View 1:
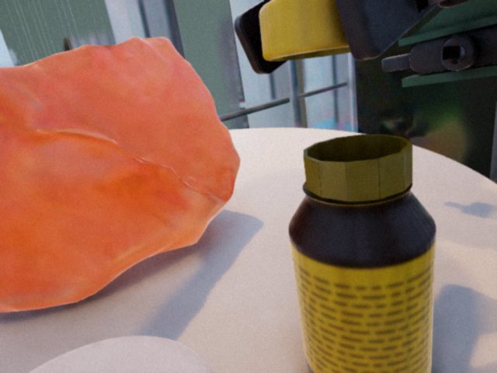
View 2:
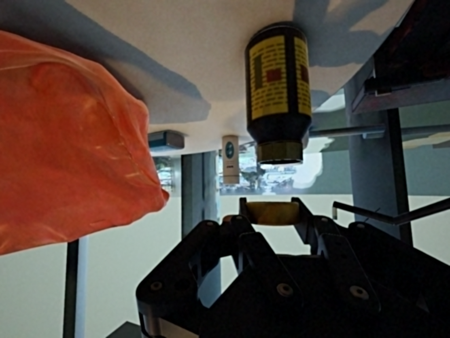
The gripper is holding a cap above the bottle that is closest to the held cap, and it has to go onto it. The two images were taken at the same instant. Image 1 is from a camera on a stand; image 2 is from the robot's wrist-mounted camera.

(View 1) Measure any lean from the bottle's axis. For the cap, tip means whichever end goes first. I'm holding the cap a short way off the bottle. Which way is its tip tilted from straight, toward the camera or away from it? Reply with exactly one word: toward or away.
toward
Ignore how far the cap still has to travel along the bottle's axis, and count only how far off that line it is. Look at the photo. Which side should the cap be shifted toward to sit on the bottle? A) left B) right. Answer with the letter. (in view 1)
B
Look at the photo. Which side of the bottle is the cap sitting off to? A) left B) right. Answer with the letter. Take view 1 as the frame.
A
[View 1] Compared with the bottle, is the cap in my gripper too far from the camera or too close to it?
It's too far from the camera.
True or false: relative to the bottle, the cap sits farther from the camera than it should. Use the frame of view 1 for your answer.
True
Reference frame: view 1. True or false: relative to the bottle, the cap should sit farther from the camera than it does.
False
